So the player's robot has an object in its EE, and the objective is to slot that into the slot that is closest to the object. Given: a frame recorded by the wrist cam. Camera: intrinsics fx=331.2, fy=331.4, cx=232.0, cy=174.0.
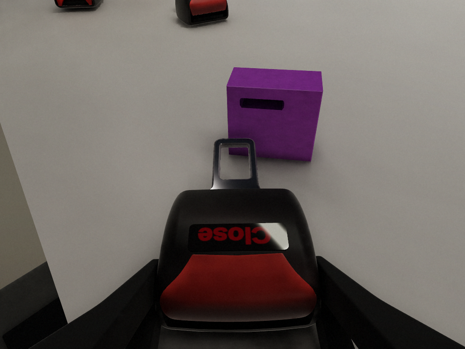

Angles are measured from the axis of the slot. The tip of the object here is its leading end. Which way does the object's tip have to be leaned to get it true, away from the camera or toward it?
Away
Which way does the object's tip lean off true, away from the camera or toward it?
Toward
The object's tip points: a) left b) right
a
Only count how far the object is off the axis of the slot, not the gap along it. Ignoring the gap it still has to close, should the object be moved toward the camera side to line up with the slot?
Yes
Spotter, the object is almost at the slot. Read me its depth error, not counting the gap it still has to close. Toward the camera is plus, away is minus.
-12 mm
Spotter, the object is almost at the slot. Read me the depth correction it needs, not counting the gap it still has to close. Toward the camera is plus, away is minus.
+12 mm
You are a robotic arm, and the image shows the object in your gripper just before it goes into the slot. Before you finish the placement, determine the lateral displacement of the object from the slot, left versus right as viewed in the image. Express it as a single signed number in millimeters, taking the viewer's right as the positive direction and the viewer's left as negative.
-9 mm
